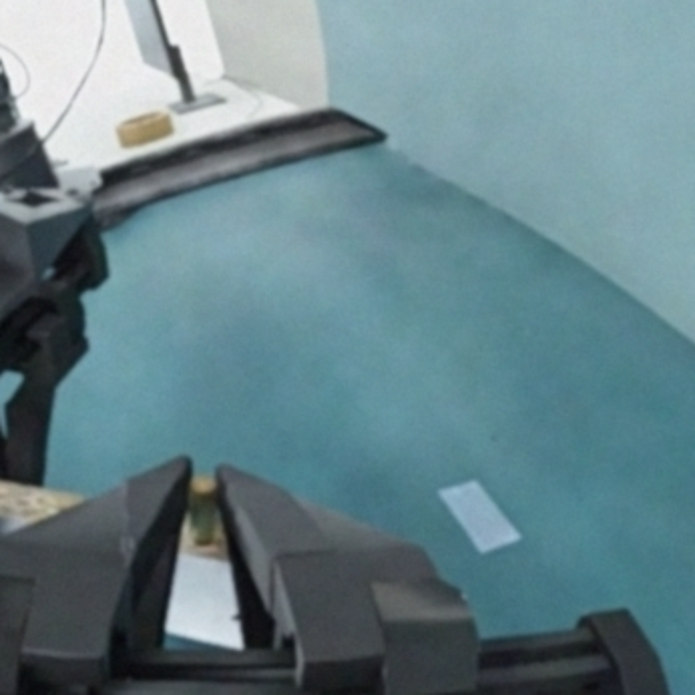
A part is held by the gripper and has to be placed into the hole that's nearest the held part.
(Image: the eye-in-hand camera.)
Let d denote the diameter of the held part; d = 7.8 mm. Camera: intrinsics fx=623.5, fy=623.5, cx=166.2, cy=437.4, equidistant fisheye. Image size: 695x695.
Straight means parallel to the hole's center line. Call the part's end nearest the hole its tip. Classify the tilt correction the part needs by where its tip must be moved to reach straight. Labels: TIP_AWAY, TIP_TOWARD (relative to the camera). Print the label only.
TIP_TOWARD
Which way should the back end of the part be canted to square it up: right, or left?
It should be canted left.
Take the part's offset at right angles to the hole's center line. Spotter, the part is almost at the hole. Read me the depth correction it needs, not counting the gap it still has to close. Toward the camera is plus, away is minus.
-1.7 mm
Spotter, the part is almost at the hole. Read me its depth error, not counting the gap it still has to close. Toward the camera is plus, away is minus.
+1.7 mm
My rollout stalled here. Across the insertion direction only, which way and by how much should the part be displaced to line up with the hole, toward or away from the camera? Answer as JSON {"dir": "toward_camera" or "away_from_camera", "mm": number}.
{"dir": "away_from_camera", "mm": 1.7}
